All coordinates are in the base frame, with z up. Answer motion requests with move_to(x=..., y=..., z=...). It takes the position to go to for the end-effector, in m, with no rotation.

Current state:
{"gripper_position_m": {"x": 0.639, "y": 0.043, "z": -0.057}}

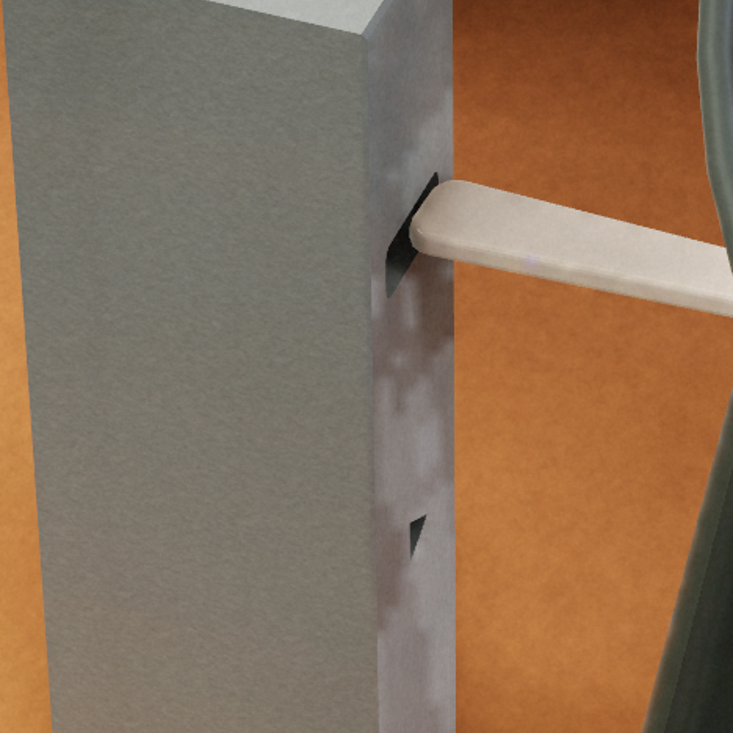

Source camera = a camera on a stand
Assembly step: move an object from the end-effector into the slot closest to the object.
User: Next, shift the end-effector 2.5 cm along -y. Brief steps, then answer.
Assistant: Now at {"x": 0.639, "y": 0.043, "z": -0.057}
Move by {"x": 0.000, "y": -0.025, "z": 0.000}
x: 0.639 + 0.000 = 0.639
y: 0.043 - 0.025 = 0.018
z: -0.057 + 0.000 = -0.057
Answer: move_to(x=0.639, y=0.018, z=-0.057)
